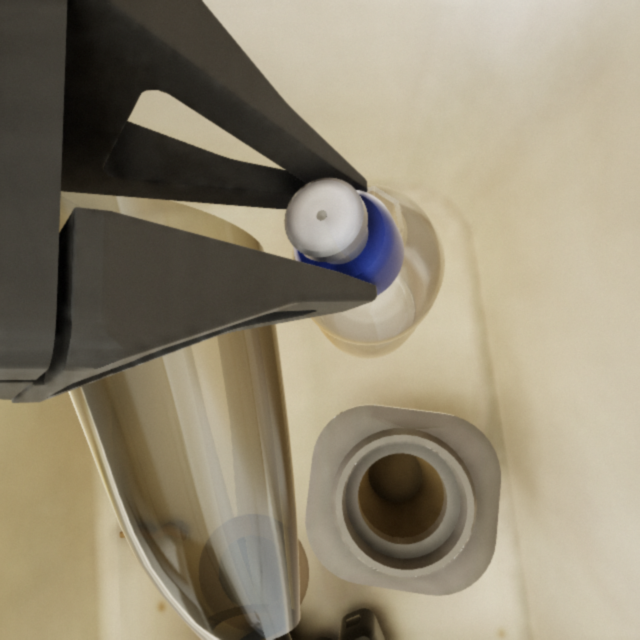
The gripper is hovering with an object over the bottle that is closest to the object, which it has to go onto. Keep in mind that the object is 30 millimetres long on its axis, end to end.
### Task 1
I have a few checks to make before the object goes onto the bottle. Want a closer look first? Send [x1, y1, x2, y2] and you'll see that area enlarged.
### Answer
[220, 120, 480, 380]
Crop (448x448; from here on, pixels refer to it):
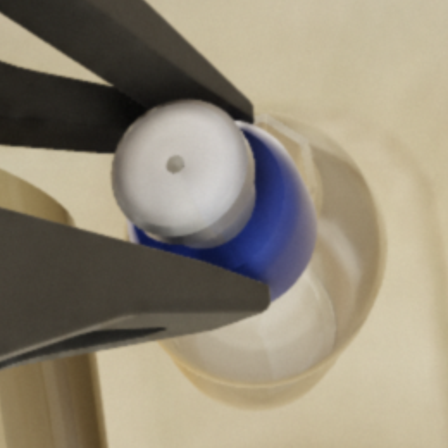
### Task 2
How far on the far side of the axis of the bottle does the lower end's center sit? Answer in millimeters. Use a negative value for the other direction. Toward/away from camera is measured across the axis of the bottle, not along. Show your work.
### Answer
Lower end at (234, 231), bottle at (252, 175)
Gap along the axis ≈ 3.5 mm
Pushed straight on, it lands at (234, 236)
Its miss has a component of 60.1 px closer to the camera
Scale that way ≈ 6.01 px/mm
Offset = 60.1 / 6.01 = 10.0 mm
Answer: -10.0
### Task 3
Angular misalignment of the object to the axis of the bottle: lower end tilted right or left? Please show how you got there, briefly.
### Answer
Lower end at (234, 231)
30 mm back along its center line: (175, 164)
If it were straight, that would be at (228, 174)
The difference has a component of 53.2 px left
At about 7.93 px/mm, that's 53.2 / 7.93 = 6.7 mm
Its back end leans asin(6.7 / 30) = 13° that way, so its lower end points right
Answer: right
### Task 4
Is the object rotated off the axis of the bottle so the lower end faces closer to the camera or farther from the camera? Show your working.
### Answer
Lower end at (234, 231)
30 mm back along its center line: (175, 164)
If it were straight, that would be at (228, 174)
The difference has a component of 15.2 px farther from the camera
At about 7.69 px/mm, that's 15.2 / 7.69 = 2.0 mm
Its back end leans asin(2.0 / 30) = 4° that way, so its lower end points closer to the camera
Answer: closer
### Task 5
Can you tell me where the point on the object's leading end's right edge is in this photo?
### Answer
(317, 221)
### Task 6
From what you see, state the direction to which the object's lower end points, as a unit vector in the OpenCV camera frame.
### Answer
[0.31, 0.17, 0.93]
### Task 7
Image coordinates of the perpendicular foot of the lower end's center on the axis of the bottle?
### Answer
(252, 169)
